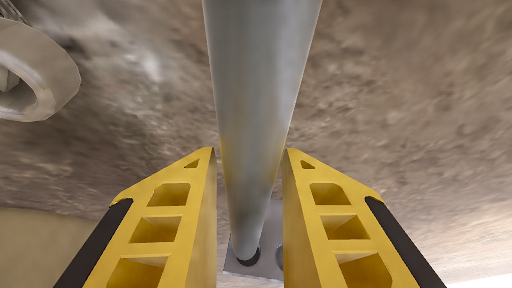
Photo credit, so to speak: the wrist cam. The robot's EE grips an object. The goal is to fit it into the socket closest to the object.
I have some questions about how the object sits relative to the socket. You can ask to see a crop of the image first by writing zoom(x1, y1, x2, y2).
zoom(180, 188, 280, 288)
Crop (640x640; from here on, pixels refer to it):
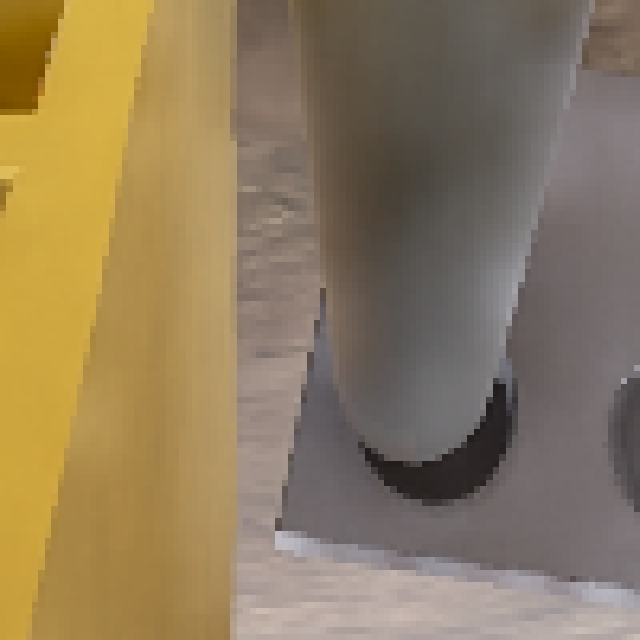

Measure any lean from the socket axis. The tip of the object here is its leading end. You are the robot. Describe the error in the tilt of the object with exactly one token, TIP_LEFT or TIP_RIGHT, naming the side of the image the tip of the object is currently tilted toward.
TIP_RIGHT

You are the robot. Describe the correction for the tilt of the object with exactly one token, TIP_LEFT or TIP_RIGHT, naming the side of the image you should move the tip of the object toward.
TIP_LEFT

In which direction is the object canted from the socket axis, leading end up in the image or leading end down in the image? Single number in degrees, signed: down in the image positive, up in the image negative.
-2

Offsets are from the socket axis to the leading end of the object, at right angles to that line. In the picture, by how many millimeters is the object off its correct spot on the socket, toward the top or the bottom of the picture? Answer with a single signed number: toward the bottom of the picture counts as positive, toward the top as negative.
-4.4 mm

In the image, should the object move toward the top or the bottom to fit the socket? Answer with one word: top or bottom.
bottom
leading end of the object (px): (415, 367)
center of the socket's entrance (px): (435, 401)
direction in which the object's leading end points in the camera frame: [-0.06, 0.62, 0.78]

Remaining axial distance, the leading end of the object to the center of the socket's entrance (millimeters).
Unclear when looking along the axis: roughly 0 to 21 mm. A look from the side would settle it.
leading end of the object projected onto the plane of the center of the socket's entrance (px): (414, 370)
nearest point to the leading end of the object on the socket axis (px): (436, 398)
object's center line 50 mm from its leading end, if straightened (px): (440, 262)
